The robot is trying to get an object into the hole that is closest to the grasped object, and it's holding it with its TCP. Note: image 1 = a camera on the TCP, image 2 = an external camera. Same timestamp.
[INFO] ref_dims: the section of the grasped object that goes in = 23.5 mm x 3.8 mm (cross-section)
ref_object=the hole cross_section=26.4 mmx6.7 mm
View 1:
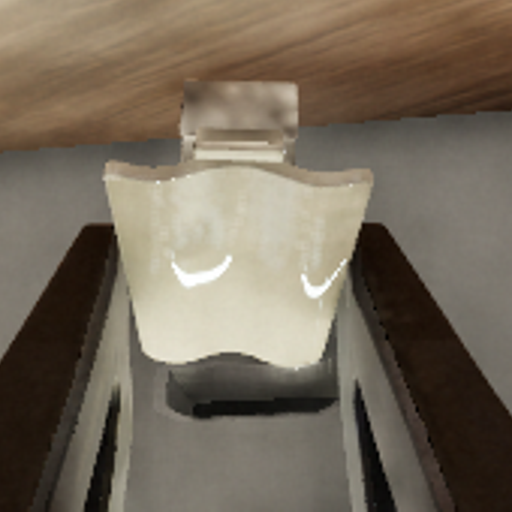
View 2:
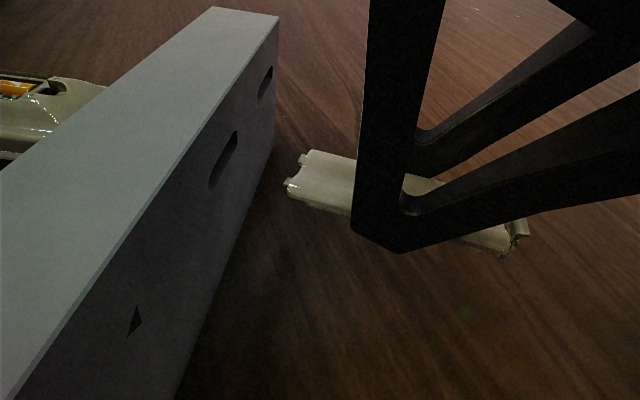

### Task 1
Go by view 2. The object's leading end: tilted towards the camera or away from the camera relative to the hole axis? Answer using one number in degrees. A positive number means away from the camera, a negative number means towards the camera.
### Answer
+8
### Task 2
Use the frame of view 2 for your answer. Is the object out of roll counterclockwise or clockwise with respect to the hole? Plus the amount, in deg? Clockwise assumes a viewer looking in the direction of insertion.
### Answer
2° clockwise
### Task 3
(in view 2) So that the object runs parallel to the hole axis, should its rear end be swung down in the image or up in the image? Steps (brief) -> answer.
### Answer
Leading end at (292, 169)
50 mm back along its center line: (476, 218)
If it were straight, that would be at (473, 199)
The difference has a component of 18.2 px down in the image
At about 3.77 px/mm, that's 18.2 / 3.77 = 4.8 mm
Its rear end leans asin(4.8 / 50) = 6° that way, so its leading end points up in the image
Final answer: up
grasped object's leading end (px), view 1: (231, 353)
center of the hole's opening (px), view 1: (252, 389)
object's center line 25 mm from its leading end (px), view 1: (234, 288)
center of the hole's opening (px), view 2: (224, 159)
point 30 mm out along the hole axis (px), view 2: (331, 176)
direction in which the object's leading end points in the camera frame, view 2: [-0.96, -0.26, 0.14]
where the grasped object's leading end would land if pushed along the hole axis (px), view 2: (224, 158)
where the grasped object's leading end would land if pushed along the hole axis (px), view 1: (251, 389)
